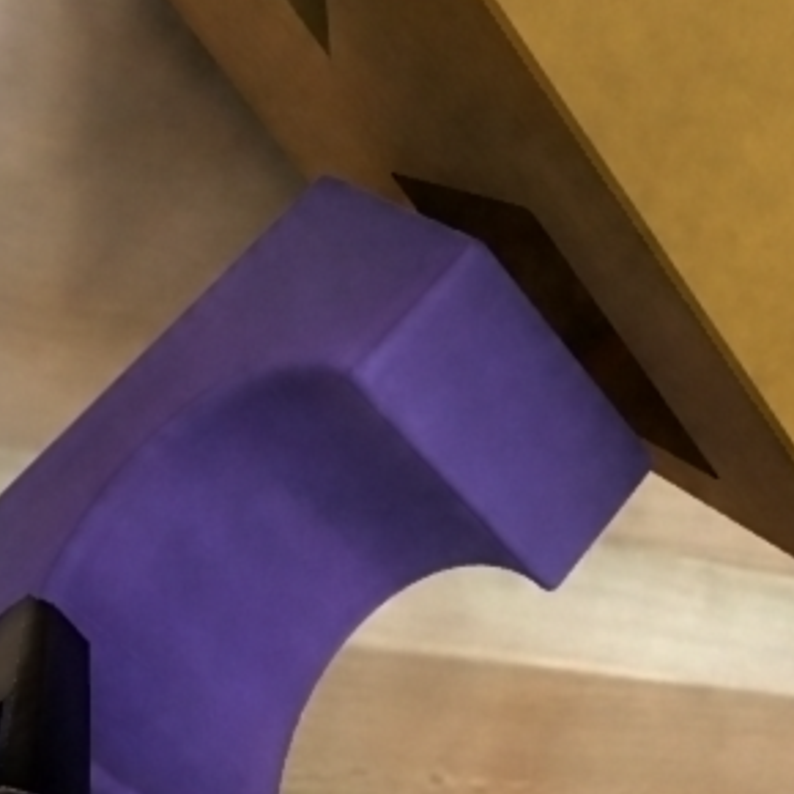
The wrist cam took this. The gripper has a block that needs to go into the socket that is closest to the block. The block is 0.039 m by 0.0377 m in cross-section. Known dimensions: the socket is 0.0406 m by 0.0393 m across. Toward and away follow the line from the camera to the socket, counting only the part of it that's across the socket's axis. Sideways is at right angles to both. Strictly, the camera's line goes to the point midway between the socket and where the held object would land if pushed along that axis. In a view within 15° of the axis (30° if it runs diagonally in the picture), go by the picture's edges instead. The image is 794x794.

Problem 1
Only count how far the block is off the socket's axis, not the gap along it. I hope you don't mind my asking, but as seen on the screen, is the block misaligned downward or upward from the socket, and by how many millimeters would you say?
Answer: Upward, 5 mm
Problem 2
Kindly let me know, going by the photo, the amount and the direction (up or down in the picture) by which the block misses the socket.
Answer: Up, 5 mm
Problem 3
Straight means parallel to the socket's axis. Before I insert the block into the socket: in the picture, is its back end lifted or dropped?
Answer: Dropped
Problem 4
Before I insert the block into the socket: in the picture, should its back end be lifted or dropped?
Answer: Lifted
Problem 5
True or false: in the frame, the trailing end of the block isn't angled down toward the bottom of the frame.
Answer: False
